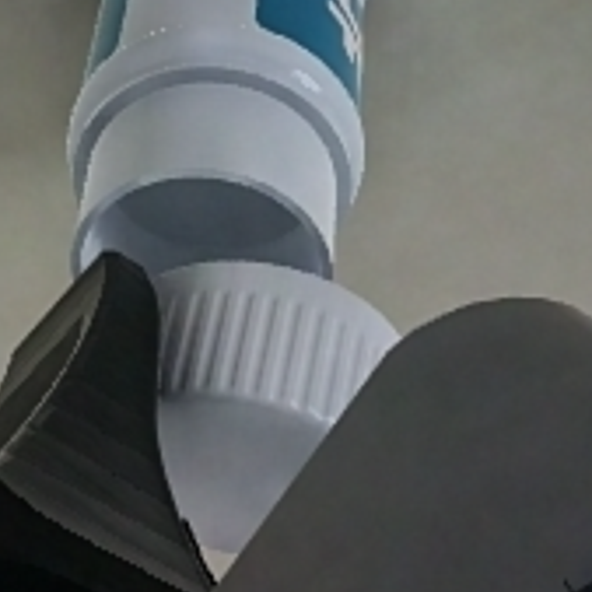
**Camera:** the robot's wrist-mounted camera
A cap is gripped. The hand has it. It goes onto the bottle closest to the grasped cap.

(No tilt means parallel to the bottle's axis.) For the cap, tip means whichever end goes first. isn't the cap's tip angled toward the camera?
yes
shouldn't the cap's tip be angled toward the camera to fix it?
no
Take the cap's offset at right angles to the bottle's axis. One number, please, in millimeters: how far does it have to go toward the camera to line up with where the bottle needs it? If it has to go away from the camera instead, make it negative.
+8.2 mm
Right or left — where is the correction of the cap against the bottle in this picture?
Left
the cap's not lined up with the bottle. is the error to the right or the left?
to the right
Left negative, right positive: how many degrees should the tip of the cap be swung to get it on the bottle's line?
-5°
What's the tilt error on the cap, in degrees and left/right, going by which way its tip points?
5° right
